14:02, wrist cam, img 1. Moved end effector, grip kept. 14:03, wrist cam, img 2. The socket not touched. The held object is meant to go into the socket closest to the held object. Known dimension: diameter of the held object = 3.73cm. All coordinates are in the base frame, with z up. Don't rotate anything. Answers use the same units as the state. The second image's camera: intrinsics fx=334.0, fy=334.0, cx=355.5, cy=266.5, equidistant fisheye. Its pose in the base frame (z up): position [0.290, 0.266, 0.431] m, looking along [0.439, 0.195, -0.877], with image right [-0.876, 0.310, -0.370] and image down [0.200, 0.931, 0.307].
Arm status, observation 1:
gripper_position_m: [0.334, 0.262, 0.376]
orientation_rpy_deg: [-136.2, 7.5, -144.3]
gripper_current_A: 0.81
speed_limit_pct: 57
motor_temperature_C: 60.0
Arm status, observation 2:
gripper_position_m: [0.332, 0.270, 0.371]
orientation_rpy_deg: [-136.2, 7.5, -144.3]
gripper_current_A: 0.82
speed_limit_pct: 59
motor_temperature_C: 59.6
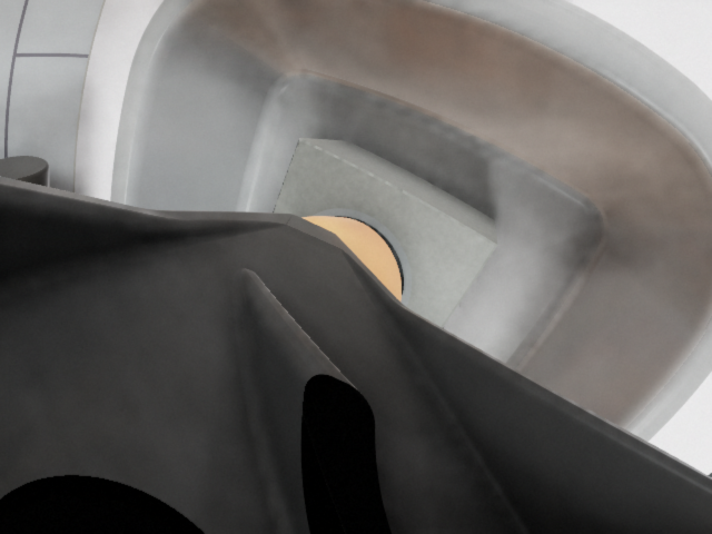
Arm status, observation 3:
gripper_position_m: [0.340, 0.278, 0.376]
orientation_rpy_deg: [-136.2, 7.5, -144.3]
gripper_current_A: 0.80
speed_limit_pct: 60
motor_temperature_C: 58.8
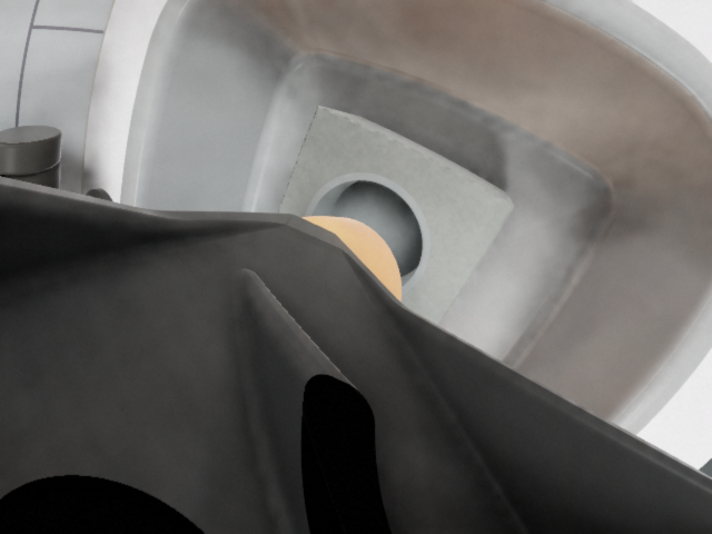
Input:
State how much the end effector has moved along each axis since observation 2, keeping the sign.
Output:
[0.008, 0.008, 0.005]
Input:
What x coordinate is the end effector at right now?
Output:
0.340
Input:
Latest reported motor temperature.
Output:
58.8 C
